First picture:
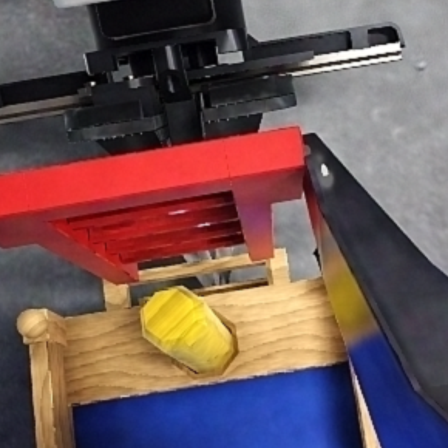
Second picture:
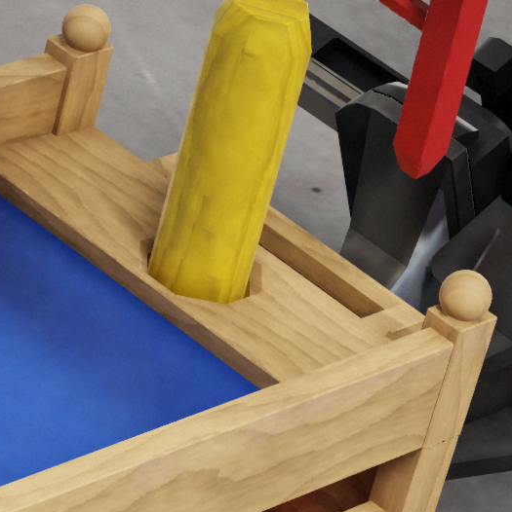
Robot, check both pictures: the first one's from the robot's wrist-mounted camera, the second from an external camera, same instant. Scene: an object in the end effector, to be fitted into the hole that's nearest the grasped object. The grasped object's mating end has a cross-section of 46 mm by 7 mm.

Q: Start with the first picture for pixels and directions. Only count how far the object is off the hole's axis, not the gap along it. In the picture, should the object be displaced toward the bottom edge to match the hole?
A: No

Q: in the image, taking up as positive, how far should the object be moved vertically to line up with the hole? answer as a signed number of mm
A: +0.9 mm

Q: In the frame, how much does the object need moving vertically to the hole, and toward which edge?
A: 0.9 mm, toward the top edge

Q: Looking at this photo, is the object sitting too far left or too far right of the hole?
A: It's sitting too far right.

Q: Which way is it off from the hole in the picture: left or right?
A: Right

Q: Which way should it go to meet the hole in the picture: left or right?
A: Left

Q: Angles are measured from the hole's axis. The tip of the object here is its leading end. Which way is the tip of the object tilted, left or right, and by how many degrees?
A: Left, 4 degrees

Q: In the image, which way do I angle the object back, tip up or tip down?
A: Tip down

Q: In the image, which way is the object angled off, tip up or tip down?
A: Tip up
